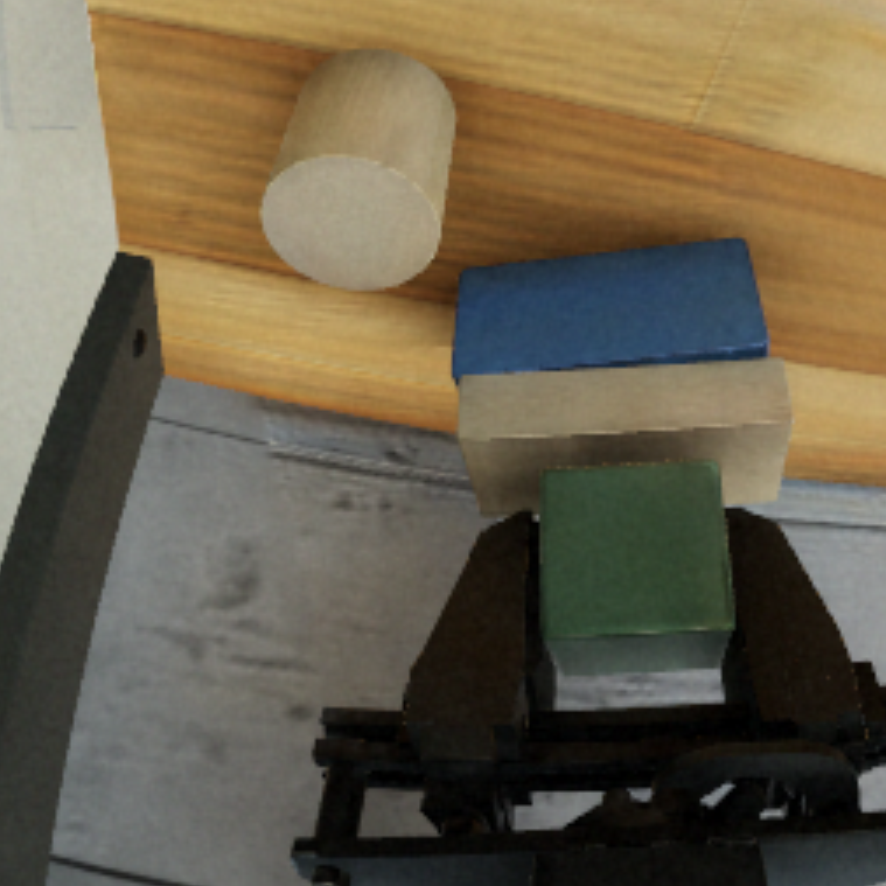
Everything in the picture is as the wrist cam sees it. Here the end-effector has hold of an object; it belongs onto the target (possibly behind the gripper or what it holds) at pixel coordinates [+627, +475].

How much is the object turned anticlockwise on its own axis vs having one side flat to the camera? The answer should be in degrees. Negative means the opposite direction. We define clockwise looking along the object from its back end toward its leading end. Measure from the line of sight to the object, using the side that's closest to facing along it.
0
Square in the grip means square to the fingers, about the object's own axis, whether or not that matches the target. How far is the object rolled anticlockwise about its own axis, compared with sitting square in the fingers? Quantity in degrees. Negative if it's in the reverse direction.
0
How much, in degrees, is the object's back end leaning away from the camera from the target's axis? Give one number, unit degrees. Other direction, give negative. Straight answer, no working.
6
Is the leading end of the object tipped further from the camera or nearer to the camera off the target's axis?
Nearer
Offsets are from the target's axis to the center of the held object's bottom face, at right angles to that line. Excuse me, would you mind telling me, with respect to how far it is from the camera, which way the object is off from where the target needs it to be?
Too near the camera
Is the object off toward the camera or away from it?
toward
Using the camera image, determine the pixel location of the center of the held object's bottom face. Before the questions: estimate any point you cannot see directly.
(631, 495)
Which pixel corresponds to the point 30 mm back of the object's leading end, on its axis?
(639, 655)
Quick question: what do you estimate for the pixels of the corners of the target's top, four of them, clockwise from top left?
(455, 439), (796, 420), (778, 501), (479, 519)
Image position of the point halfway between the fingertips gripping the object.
(634, 556)
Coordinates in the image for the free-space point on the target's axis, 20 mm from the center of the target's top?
(633, 570)
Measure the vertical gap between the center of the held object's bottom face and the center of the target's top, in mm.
6.8 mm
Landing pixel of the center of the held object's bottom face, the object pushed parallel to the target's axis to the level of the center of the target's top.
(629, 464)
